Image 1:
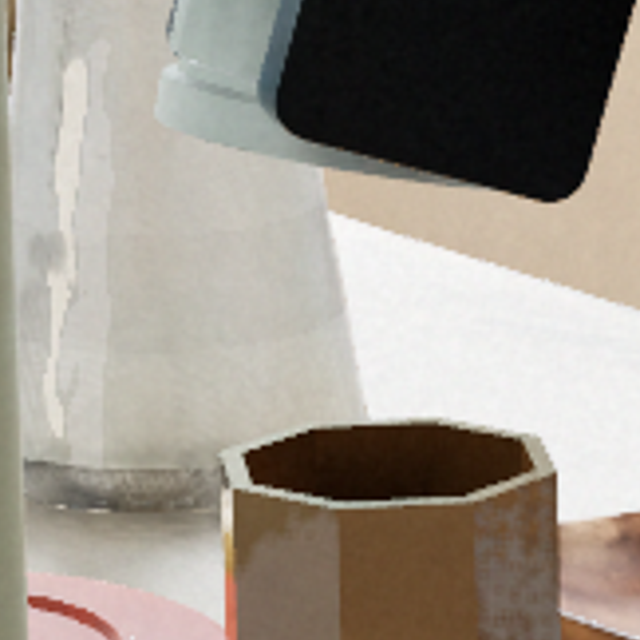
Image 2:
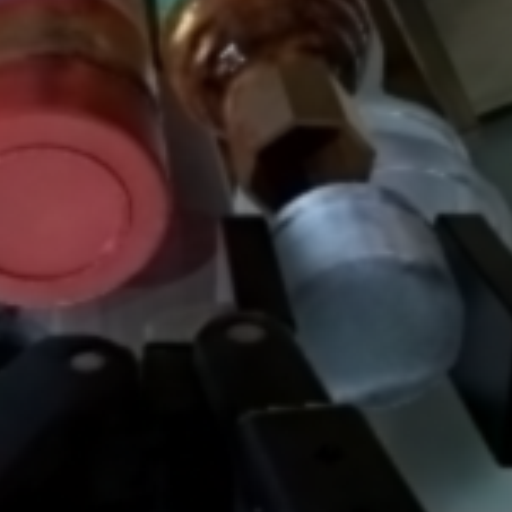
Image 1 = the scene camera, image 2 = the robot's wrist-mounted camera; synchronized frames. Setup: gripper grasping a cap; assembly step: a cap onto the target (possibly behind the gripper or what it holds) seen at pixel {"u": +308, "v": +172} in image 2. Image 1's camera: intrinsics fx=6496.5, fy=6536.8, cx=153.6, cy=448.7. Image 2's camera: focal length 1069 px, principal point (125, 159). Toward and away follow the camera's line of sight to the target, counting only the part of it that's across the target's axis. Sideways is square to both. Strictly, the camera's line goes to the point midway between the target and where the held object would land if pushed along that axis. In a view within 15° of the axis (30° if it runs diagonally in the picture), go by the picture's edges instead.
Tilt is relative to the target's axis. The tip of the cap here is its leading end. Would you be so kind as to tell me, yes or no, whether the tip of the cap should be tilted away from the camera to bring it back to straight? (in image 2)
No
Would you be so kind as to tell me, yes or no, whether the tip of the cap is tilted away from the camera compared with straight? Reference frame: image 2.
Yes
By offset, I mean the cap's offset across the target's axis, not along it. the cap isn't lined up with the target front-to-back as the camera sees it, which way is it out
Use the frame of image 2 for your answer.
back, away from the camera
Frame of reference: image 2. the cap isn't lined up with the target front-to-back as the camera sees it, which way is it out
back, away from the camera
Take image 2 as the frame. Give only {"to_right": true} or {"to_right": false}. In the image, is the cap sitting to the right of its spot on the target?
{"to_right": true}
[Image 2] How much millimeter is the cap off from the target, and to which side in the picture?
1.0 mm to the right
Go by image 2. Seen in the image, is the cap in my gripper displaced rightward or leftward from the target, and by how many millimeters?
Rightward, 1.0 mm
